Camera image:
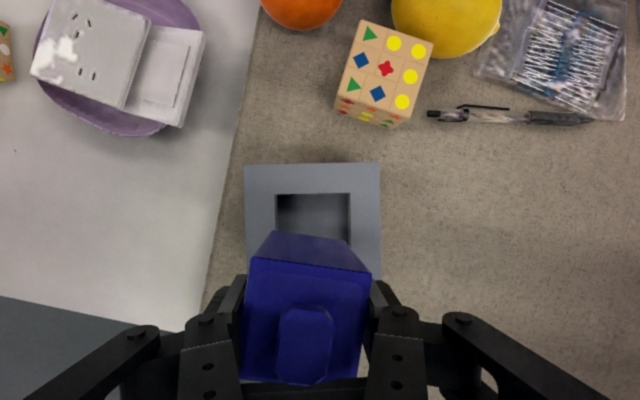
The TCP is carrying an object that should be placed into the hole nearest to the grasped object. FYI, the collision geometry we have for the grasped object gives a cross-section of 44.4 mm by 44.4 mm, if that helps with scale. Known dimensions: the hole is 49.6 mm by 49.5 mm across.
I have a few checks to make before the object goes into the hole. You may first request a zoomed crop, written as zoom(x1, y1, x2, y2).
zoom(120, 80, 420, 380)
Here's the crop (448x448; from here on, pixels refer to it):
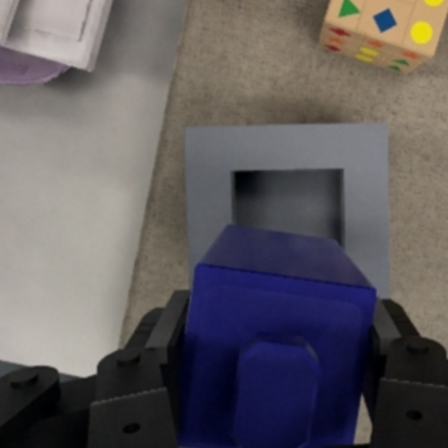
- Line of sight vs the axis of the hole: 9°
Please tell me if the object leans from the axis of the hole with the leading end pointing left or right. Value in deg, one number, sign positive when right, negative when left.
-2
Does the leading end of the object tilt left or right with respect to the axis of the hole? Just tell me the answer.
Left
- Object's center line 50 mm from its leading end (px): [273, 328]
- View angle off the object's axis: 14°
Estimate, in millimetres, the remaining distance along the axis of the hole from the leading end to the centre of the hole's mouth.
Unclear from nearly end-on: about 15 to 38 mm. A look from the side would help.
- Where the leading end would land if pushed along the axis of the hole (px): [274, 273]
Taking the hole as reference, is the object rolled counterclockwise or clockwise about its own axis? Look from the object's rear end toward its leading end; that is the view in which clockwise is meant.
Clockwise
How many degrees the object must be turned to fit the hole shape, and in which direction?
10° counterclockwise
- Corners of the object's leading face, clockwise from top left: [225, 223], [337, 239], [319, 349], [209, 334]
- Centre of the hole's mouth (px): [288, 225]
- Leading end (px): [273, 286]
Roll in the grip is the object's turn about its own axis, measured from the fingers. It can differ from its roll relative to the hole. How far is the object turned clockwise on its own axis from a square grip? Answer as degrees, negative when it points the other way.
10
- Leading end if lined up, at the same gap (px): [288, 233]
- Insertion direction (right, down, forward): [-0.02, -0.05, 1.00]
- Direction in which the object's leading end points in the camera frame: [-0.05, -0.03, 1.00]
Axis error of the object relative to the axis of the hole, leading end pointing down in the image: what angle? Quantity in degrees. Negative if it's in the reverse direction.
1
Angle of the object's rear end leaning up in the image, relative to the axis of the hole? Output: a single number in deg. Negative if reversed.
1
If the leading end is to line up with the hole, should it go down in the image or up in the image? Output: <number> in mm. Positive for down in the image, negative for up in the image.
-21.1
